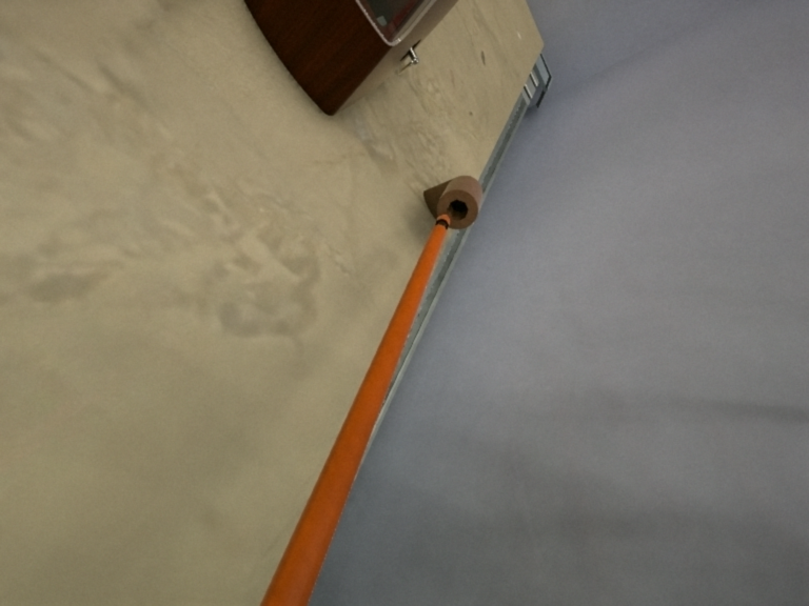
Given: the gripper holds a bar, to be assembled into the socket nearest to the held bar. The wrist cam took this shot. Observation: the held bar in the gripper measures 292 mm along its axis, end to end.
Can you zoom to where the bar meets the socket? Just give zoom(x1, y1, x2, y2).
zoom(390, 180, 500, 290)
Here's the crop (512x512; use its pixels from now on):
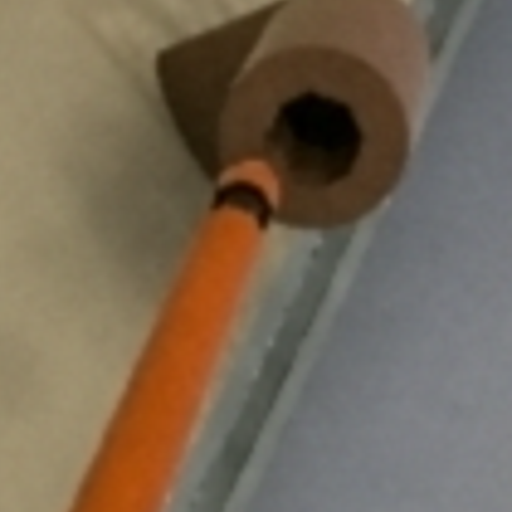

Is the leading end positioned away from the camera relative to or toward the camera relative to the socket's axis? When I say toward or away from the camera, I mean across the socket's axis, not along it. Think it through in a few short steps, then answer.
Leading end at [257, 172], socket at [312, 141]
Gap along the axis ≈ 10.8 mm
Pushed straight in, it lands at [269, 147]
Its miss has a component of 23.5 px away from the camera
Scale that way ≈ 6.27 px/mm
Offset = 23.5 / 6.27 = 3.7 mm
=> Away

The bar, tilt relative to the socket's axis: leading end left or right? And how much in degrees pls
Left, 1°

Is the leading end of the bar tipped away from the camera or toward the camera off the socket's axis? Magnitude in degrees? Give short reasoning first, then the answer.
Leading end at [257, 172]
50 mm back along its center line: [195, 322]
If it were straight, that would be at [189, 314]
The difference has a component of 5.8 px away from the camera
At about 7.12 px/mm, that's 5.8 / 7.12 = 0.8 mm
Its back end leans asin(0.8 / 50) = 1° that way, so its leading end points toward the camera
=> Toward, 1°

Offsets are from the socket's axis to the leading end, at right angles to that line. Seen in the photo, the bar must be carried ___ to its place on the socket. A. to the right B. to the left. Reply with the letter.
A

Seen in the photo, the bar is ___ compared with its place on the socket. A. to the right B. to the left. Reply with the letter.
B

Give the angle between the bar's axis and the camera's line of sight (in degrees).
23°

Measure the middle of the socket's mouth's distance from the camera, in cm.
25.7 cm

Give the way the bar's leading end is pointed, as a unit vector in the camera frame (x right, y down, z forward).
[0.25, -0.57, 0.78]

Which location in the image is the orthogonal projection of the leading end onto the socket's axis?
[302, 165]
